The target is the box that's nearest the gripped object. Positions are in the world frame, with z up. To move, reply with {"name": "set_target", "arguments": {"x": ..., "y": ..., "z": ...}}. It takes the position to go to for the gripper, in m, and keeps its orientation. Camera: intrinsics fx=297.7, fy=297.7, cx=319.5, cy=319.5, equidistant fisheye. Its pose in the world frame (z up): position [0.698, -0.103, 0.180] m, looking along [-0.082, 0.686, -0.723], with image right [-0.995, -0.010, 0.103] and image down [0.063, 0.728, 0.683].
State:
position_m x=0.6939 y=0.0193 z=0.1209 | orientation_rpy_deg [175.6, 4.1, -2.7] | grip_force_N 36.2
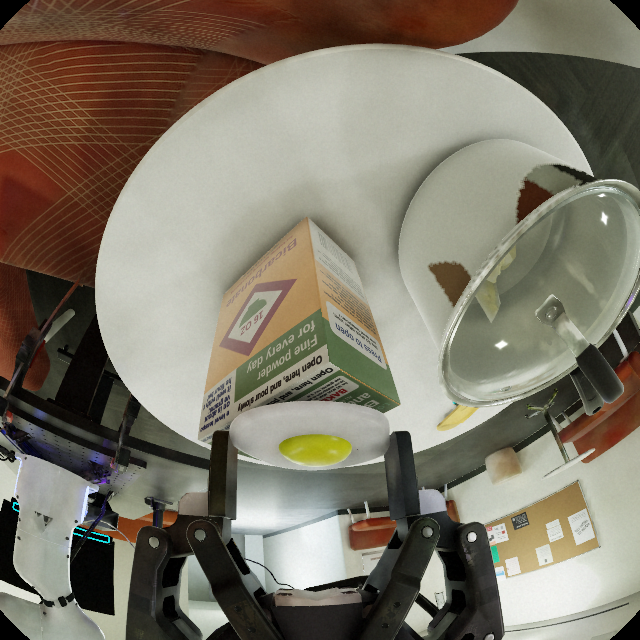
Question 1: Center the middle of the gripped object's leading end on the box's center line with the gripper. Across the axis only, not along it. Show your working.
Now at x=0.6939 y=0.0193 z=0.1209
Move by x=0.0102 y=0.0048 z=0.0000
x: 0.6939 + 0.0102 = 0.7041
y: 0.0193 + 0.0048 = 0.0241
z: 0.1209 + 0.0000 = 0.1209
Final answer: {"name": "set_target", "arguments": {"x": 0.7041, "y": 0.0241, "z": 0.1209}}
